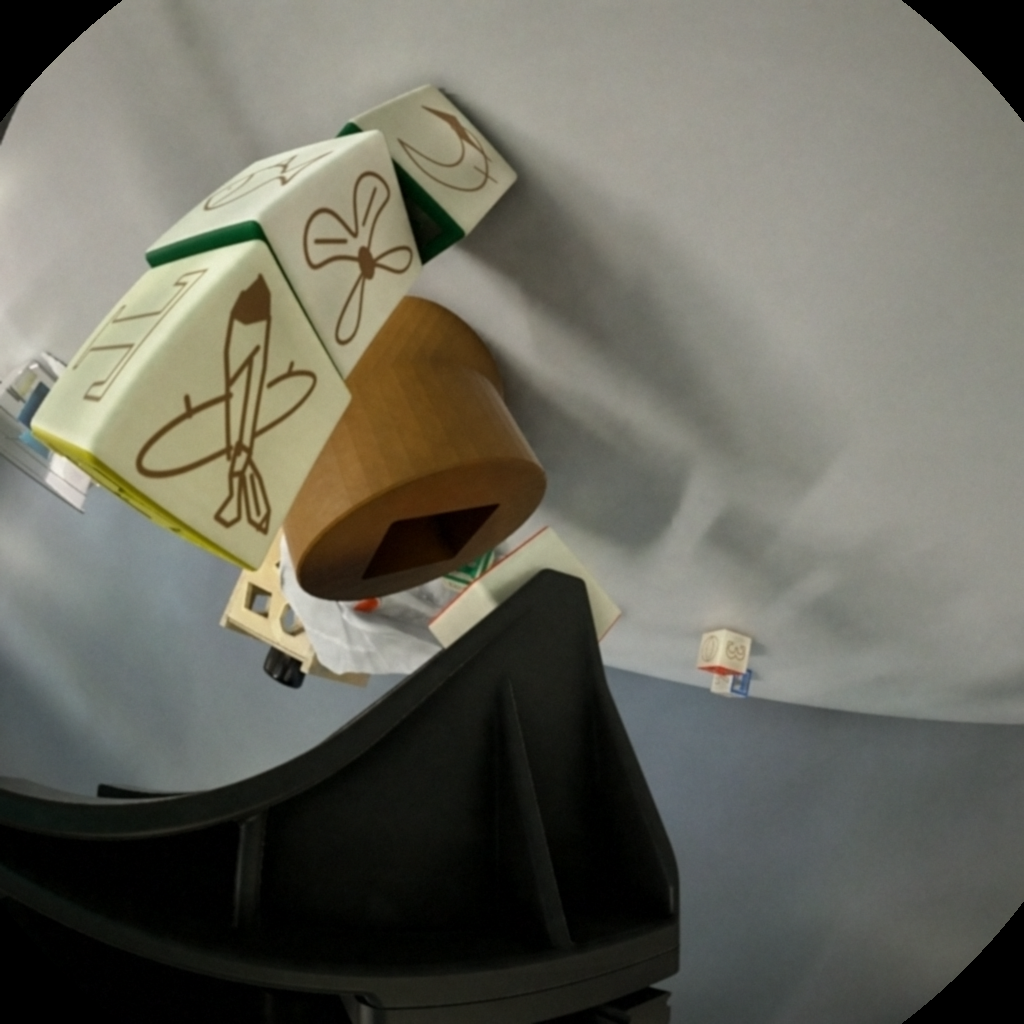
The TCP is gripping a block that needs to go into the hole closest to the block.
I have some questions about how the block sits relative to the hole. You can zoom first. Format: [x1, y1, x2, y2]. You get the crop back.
[270, 300, 640, 670]
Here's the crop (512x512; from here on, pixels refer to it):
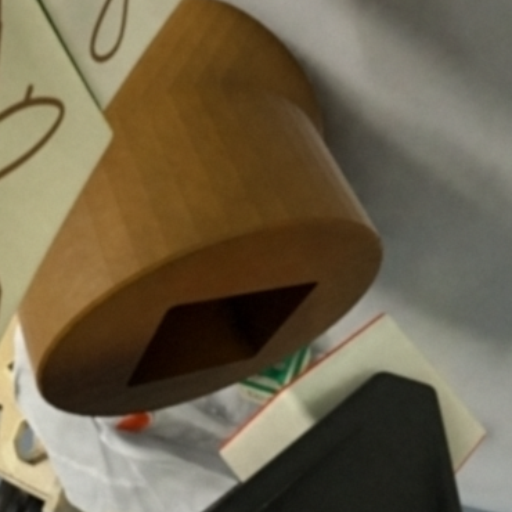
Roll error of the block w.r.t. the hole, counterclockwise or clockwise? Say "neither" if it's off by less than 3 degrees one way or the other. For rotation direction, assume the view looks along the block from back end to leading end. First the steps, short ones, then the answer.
Across its leading end, its midline runs from (243, 424) to (347, 345)
Matched to the hole, that would run from (244, 423) to (346, 346)
So it's rolled about 1° counterclockwise
Answer: neither
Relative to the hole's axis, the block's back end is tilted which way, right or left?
right
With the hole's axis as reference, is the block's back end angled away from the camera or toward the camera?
away
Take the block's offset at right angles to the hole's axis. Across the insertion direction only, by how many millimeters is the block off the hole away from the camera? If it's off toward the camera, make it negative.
-15.3 mm
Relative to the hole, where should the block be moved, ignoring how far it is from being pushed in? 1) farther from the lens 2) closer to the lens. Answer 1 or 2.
1
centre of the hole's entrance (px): (218, 336)
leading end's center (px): (299, 382)
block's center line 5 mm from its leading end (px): (316, 402)
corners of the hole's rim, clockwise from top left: (168, 306), (321, 280), (254, 357), (124, 388)
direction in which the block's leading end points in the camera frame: [-0.64, -0.76, 0.13]
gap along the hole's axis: 20.7 mm
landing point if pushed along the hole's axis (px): (255, 289)
